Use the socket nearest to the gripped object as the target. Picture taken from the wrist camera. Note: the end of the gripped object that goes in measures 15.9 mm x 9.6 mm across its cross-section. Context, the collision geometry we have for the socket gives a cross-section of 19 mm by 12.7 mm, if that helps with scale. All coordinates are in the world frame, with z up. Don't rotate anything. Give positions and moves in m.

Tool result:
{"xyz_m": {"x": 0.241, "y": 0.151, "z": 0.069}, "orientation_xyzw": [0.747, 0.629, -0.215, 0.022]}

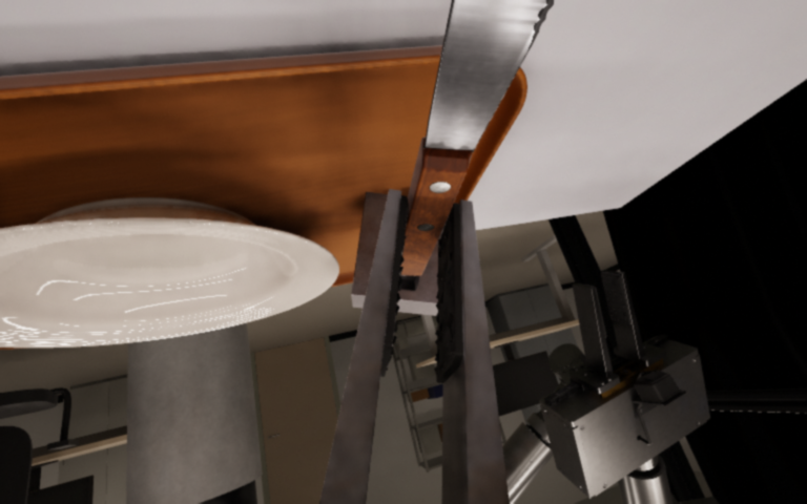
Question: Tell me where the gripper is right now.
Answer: {"x": 0.241, "y": 0.151, "z": 0.069}
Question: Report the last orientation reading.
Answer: [0.747, 0.629, -0.215, 0.022]
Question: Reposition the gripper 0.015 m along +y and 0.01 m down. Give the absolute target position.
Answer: {"x": 0.241, "y": 0.166, "z": 0.059}
